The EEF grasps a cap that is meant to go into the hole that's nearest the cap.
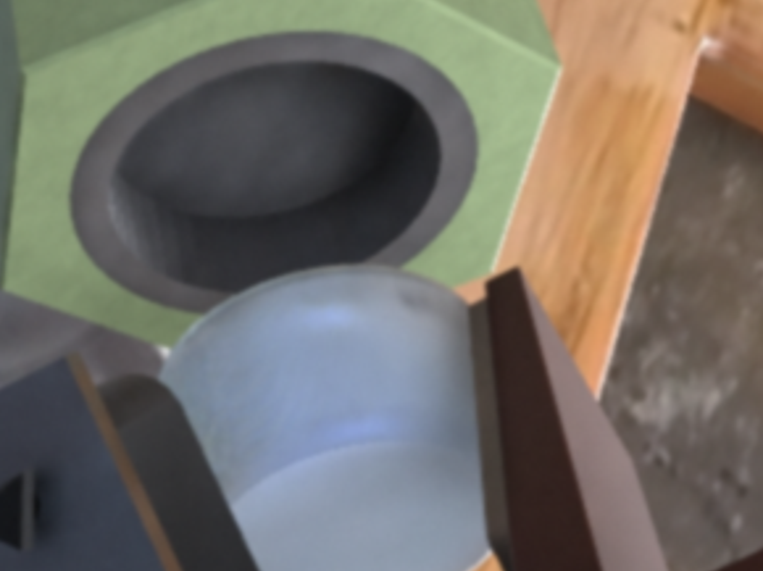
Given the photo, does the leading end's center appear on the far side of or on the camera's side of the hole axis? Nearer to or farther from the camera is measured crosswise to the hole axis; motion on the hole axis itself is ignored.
Far side
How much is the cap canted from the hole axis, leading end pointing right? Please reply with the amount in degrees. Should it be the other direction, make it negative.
0.1
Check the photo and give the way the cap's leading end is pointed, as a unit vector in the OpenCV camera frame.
[-0.21, -0.68, 0.70]
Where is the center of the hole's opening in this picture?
(277, 182)
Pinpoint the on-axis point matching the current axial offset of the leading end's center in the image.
(314, 342)
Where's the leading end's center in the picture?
(322, 377)
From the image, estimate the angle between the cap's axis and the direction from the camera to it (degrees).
52.8°
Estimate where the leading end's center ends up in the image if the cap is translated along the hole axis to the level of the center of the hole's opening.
(285, 218)
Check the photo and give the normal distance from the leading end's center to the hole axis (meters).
0.005 m
